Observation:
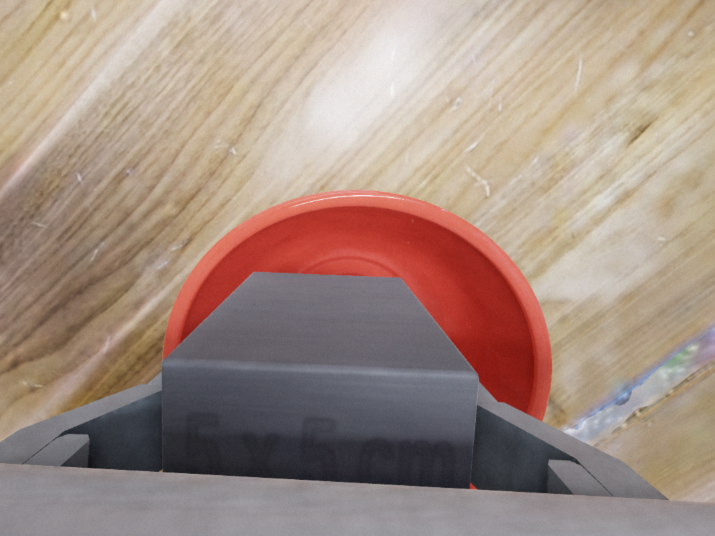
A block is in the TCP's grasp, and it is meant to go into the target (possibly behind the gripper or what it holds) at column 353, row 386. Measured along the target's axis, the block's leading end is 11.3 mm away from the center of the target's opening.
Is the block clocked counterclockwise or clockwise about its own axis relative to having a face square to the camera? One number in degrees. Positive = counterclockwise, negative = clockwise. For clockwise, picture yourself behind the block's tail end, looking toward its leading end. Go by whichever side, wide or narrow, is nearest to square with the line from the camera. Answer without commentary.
1
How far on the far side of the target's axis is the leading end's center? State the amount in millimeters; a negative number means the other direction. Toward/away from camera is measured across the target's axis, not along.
-26
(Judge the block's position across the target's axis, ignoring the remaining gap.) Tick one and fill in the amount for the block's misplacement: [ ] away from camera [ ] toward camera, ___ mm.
Toward camera, 26 mm
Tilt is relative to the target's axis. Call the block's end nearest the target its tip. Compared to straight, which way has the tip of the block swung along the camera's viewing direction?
Away from the camera
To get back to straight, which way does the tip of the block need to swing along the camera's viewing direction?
Toward the camera
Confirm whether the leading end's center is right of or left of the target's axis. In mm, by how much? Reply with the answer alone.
11 mm left
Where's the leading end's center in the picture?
[324, 345]
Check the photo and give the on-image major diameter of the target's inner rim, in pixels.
366
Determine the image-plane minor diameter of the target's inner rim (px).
325
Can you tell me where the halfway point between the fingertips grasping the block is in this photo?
[322, 383]
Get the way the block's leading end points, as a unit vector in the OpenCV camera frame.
[0.01, -0.08, 1.00]
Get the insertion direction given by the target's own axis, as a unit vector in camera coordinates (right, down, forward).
[0.03, -0.16, 0.99]
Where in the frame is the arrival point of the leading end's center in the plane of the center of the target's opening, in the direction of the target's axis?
[325, 328]
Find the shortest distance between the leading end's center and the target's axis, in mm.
29
